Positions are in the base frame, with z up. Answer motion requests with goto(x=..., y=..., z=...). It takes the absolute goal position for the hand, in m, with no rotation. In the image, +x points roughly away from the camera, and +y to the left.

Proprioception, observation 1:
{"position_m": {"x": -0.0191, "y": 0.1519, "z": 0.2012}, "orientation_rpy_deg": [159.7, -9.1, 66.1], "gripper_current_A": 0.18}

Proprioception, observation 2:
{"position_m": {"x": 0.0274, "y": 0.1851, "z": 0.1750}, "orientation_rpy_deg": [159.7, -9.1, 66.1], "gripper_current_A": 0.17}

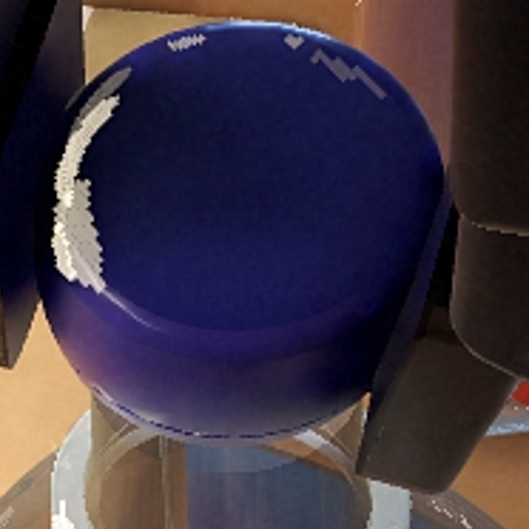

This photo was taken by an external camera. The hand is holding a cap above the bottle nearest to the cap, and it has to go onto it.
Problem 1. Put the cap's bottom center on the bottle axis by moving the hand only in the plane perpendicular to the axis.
goto(x=0.0256, y=0.1855, z=0.1750)
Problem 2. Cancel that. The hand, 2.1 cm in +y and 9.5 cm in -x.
goto(x=-0.0676, y=0.2061, z=0.1750)
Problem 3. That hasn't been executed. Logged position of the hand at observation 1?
{"x": -0.0191, "y": 0.1519, "z": 0.2012}
